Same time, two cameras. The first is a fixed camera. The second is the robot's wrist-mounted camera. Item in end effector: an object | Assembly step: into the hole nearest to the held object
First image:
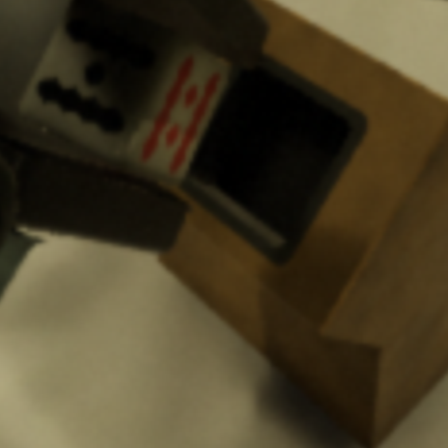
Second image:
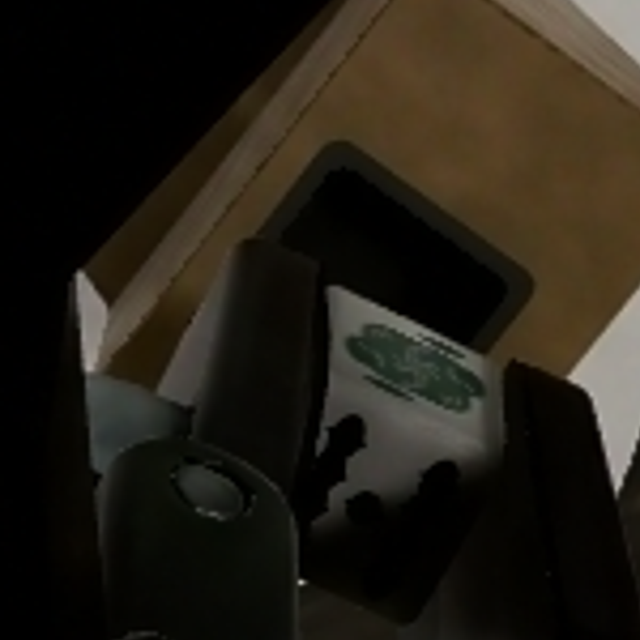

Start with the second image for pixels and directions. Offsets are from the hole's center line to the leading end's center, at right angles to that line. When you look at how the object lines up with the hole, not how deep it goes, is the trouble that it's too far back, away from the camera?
No
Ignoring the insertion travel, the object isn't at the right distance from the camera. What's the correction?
Move it farther from the camera.
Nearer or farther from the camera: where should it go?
farther
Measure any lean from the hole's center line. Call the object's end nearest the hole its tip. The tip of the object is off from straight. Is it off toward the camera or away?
toward
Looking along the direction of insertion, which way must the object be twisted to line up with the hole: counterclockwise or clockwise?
clockwise
